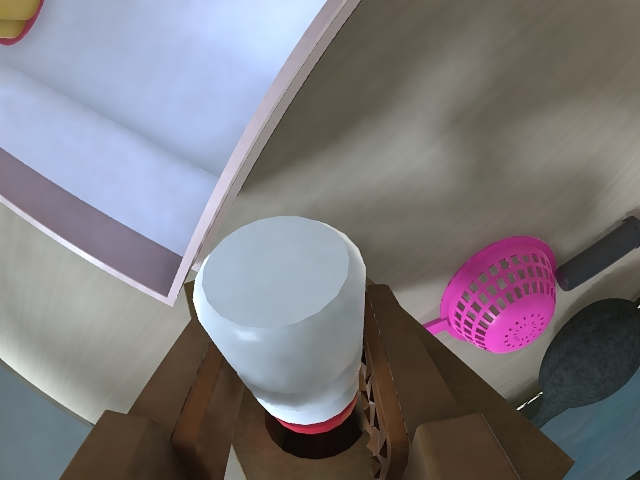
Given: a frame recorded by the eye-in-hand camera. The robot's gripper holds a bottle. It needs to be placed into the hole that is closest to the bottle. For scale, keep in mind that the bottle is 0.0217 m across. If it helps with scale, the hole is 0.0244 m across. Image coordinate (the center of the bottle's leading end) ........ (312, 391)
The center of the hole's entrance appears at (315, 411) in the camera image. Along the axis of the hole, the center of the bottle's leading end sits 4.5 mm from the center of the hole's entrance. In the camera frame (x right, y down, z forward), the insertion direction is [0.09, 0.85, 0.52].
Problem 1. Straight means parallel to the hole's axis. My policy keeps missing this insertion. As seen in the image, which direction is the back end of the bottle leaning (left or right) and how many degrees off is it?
Left, 2 degrees

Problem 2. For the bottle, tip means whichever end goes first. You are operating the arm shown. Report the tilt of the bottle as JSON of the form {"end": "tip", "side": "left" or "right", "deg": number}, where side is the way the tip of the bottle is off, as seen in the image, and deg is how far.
{"end": "tip", "side": "right", "deg": 2}

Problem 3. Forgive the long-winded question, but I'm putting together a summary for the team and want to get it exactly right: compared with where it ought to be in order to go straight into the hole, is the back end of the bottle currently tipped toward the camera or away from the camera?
Toward

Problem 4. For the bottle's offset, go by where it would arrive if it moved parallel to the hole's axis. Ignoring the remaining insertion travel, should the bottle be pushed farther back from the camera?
No.

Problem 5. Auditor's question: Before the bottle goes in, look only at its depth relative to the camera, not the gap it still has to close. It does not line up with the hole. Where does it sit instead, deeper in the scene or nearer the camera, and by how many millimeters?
Deeper in the scene, 3.1 mm

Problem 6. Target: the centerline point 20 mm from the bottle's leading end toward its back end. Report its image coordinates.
(300, 354)

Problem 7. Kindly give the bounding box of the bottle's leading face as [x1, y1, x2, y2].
[267, 352, 357, 435]

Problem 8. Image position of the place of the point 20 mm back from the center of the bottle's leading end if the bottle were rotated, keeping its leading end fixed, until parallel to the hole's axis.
(300, 336)

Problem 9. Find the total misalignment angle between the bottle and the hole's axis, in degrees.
12
